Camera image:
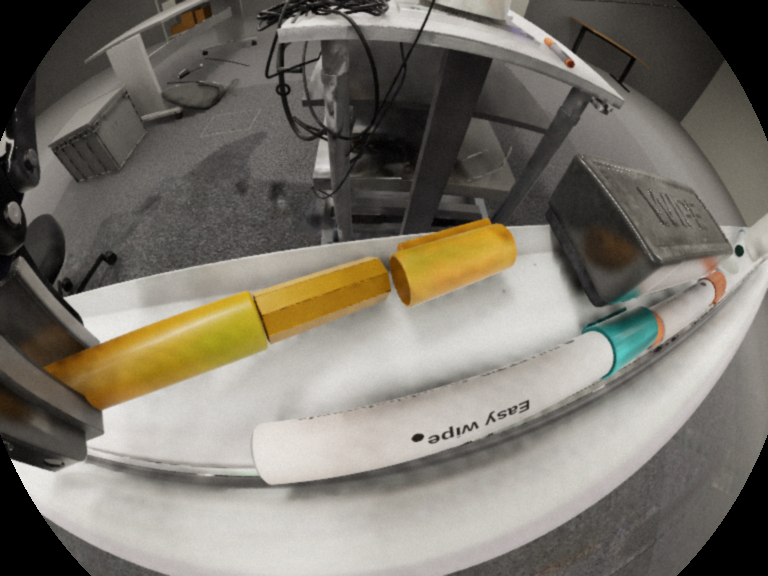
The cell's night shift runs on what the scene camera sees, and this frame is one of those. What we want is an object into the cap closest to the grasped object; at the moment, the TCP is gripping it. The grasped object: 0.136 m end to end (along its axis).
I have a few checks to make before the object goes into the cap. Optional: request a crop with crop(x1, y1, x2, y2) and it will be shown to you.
crop(240, 180, 440, 380)
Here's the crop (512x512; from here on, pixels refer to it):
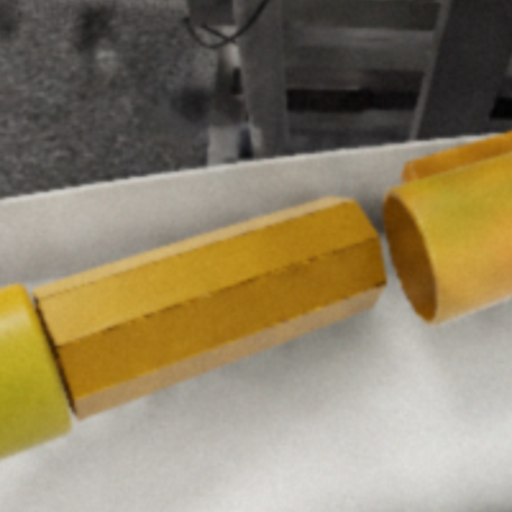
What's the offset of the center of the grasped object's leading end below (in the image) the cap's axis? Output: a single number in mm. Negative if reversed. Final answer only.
-2.9
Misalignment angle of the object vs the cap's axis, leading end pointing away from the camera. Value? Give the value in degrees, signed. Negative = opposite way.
18
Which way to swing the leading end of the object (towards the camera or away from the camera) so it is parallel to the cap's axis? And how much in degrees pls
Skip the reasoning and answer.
18° towards
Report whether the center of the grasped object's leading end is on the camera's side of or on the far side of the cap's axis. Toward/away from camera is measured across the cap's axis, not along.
far side
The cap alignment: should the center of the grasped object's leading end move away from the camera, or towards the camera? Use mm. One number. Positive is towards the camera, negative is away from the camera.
4.1
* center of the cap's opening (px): (409, 259)
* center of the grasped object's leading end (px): (351, 251)
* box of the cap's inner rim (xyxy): [383, 196, 437, 321]
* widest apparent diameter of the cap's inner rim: 131 px
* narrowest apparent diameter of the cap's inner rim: 35 px
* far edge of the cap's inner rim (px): (393, 263)
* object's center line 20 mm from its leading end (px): (193, 306)
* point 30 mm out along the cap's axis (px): (150, 345)
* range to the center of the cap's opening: 8.1 cm
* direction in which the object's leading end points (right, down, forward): [0.82, -0.30, 0.49]
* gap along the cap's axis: 5.1 mm
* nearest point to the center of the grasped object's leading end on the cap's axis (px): (366, 273)
